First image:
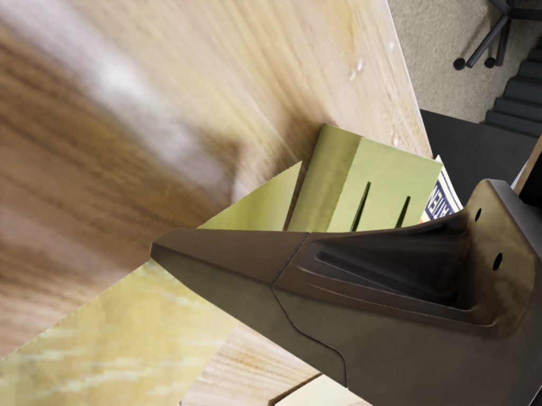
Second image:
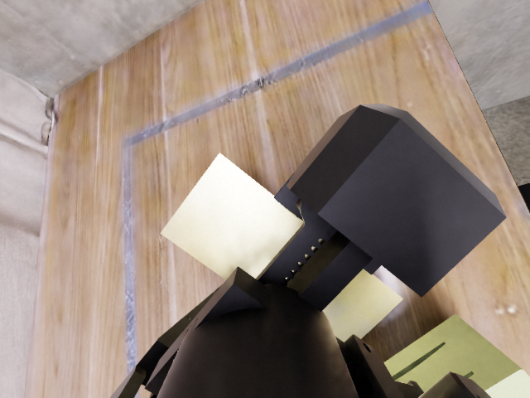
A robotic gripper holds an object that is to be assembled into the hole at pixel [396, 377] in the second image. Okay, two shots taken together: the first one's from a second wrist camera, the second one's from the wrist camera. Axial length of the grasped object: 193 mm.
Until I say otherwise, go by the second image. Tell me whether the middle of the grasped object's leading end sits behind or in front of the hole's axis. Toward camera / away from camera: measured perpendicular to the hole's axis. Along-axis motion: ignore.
behind

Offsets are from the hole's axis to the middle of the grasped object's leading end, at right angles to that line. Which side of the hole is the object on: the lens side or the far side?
the far side

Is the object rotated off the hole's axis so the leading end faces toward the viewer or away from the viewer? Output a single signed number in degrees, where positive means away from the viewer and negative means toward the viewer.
1

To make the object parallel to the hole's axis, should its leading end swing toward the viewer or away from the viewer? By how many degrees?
toward, 1 degree

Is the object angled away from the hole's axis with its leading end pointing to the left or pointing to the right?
right

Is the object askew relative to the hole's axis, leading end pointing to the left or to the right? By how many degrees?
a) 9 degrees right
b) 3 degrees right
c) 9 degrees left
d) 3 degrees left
a
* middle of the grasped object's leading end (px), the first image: (281,230)
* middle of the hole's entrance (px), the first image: (343,255)
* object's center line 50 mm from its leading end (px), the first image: (245,268)
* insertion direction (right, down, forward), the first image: [0.35, -0.13, 0.93]
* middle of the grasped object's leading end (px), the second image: (369,330)
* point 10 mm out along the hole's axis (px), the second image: (387,367)
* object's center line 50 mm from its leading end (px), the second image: (327,298)
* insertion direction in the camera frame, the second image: [0.69, 0.72, 0.07]
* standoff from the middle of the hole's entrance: 6.8 mm
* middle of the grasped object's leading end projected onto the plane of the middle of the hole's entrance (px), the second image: (374,335)
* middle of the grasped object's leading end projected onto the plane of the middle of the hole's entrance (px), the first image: (285,227)
